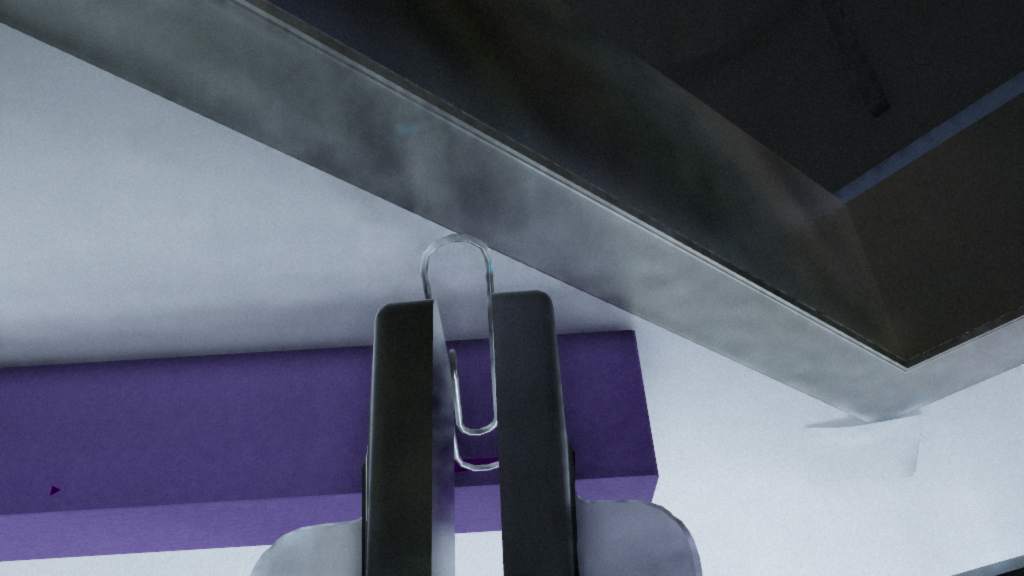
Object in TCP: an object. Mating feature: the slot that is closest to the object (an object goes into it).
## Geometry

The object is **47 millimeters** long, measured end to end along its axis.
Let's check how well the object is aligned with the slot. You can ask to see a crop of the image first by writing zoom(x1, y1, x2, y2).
zoom(410, 310, 630, 530)
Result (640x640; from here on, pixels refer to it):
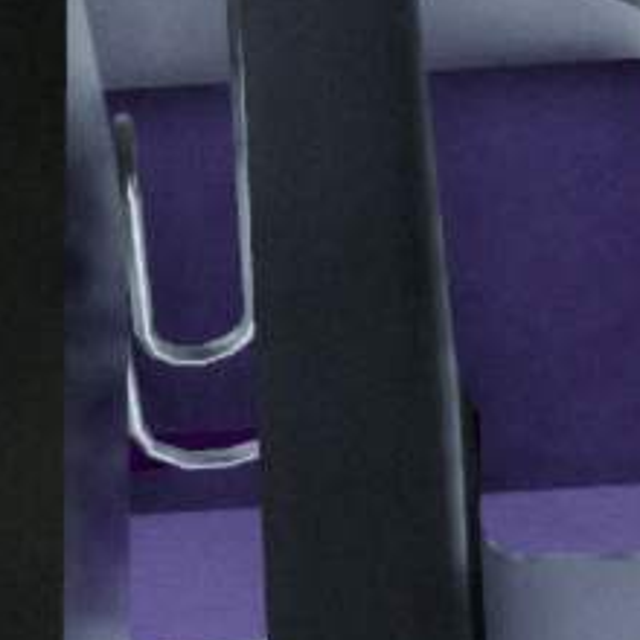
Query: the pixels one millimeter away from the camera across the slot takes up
17.3
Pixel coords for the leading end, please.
(226, 464)
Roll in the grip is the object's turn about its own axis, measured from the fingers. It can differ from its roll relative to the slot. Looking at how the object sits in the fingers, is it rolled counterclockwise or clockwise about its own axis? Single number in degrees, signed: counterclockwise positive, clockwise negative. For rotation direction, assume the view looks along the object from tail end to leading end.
+8
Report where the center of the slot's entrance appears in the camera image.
(184, 450)
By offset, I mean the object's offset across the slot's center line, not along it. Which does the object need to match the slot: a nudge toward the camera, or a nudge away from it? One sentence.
It needs a nudge away from the camera.
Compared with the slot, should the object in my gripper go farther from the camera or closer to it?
It should go farther from the camera.
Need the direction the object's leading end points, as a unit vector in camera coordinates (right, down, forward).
[0.04, 0.73, 0.68]
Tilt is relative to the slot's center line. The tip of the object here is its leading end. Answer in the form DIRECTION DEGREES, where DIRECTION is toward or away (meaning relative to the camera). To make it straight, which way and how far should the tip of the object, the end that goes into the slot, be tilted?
away 11
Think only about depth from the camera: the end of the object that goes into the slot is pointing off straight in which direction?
Toward the camera
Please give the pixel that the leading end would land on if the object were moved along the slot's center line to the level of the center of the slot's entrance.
(227, 471)
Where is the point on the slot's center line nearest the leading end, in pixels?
(183, 442)
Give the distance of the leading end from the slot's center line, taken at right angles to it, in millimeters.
3 mm
